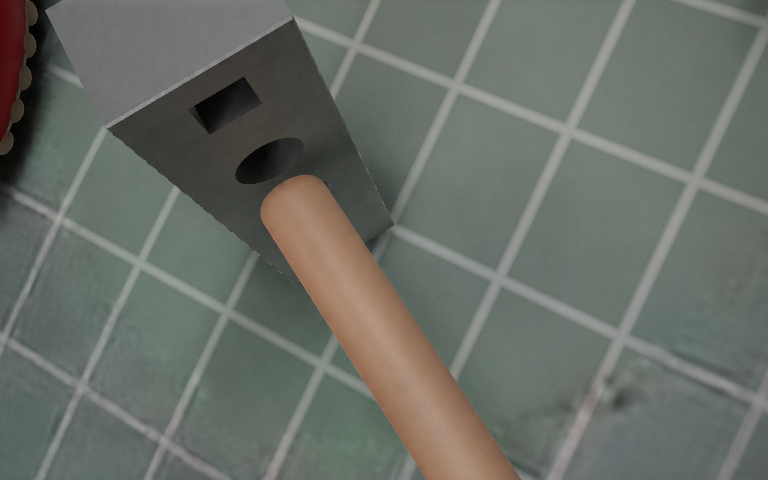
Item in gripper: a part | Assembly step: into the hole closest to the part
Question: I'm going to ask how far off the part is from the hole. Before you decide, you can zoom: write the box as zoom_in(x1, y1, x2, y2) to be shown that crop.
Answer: zoom_in(160, 120, 490, 450)
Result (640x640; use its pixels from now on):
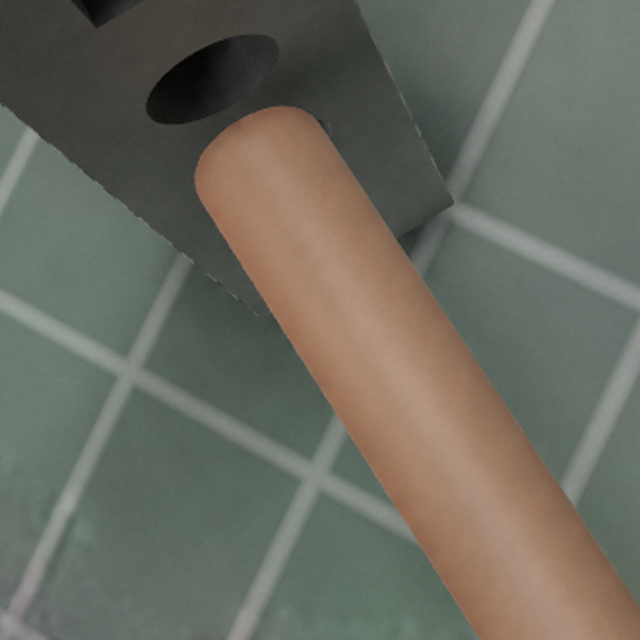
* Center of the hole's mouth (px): (213, 80)
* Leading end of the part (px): (243, 136)
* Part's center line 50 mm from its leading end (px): (487, 512)
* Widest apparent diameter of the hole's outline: 148 px
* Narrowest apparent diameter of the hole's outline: 64 px
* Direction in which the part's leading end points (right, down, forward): [-0.54, -0.80, 0.27]
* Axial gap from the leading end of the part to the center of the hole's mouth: 5.9 mm
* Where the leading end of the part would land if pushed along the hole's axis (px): (220, 94)
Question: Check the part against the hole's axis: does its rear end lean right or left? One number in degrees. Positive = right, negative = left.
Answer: 3
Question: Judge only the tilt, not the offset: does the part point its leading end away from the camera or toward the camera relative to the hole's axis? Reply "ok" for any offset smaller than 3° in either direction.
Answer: ok
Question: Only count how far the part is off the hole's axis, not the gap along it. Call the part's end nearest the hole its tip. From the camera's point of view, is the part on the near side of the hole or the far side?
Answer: The far side.
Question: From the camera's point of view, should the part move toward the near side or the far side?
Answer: Toward the near side.
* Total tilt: 3°
